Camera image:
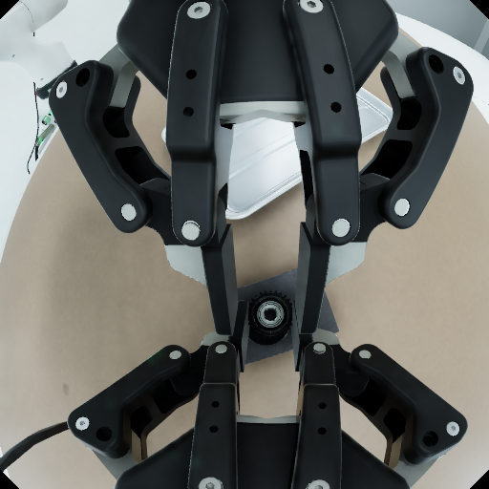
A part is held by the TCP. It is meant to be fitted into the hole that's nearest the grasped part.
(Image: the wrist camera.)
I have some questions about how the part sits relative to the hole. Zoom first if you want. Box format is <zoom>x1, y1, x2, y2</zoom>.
<zoom>220, 250, 320, 350</zoom>
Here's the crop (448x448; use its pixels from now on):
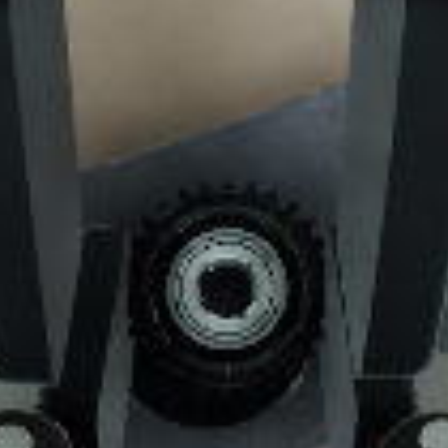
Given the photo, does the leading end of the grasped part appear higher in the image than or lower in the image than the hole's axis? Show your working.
Leading end at (226, 291), hole at (208, 327)
Gap along the axis ≈ 0.9 mm
Pushed straight in, it lands at (226, 291)
Its miss has a component of 35.5 px up in the image
Scale that way ≈ 7.11 px/mm
Offset = 35.5 / 7.11 = 5.0 mm
Answer: higher
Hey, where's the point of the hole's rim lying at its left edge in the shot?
(100, 328)
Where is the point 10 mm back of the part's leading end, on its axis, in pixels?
(227, 289)
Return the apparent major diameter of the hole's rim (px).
215 px
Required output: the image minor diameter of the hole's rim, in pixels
211 px
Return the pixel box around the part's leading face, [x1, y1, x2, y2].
[124, 190, 329, 393]
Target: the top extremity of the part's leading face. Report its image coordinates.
(225, 190)
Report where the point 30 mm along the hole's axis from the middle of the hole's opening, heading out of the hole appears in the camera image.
(208, 328)
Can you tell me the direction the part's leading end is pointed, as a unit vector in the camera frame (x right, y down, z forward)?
[0.11, 0.33, 0.94]
